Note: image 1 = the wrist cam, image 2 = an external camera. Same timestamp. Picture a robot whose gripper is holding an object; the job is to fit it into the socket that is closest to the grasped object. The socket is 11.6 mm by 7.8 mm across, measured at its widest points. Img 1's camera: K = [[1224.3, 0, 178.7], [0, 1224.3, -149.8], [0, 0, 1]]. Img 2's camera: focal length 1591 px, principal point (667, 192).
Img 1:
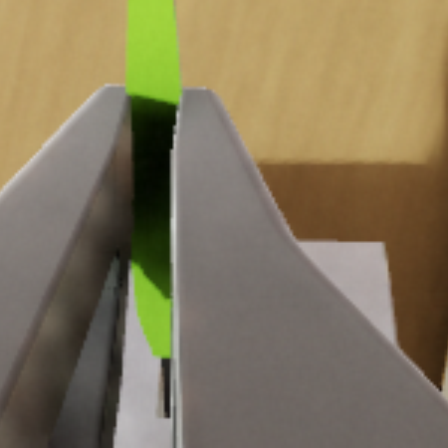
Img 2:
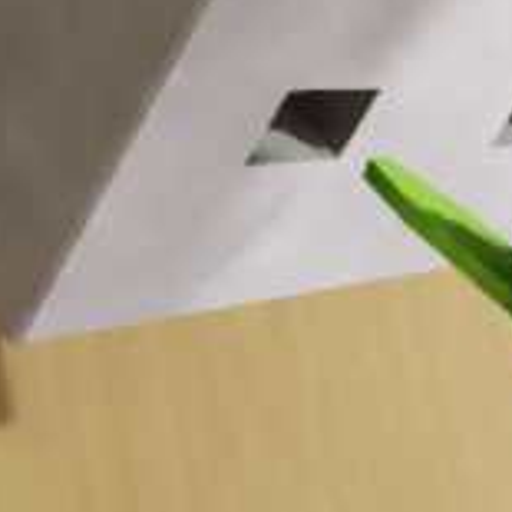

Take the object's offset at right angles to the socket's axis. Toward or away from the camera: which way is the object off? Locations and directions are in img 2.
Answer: Away from the camera
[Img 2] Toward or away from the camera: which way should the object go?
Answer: Toward the camera
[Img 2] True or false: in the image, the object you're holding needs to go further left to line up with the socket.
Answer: True
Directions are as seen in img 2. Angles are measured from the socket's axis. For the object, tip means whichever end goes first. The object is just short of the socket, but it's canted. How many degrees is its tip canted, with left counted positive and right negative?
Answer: +6°
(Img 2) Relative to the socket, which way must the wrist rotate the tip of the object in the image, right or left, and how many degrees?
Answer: Right, 6 degrees
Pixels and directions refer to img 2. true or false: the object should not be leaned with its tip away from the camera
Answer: true
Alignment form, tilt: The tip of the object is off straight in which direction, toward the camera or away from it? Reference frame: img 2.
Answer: The tip is off straight by 4° away from the camera.
